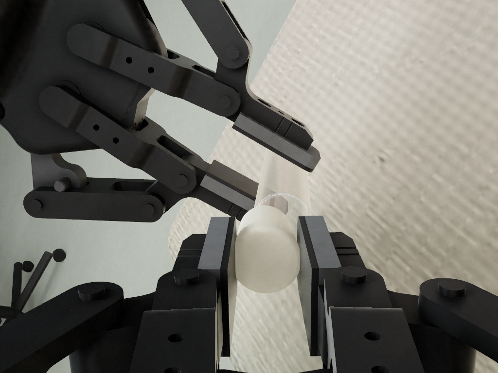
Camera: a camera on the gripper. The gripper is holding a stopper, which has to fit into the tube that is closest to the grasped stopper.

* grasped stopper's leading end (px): [264, 229]
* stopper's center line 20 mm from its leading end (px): [265, 249]
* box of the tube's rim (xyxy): [255, 196, 308, 246]
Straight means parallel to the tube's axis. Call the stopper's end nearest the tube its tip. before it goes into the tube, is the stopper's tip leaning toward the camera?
no
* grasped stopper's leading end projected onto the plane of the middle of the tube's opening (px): [265, 222]
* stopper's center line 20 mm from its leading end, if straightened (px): [261, 252]
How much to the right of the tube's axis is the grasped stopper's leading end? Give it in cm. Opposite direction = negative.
-0.5
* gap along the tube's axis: 0.7 cm
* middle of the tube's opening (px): [281, 222]
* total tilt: 4°
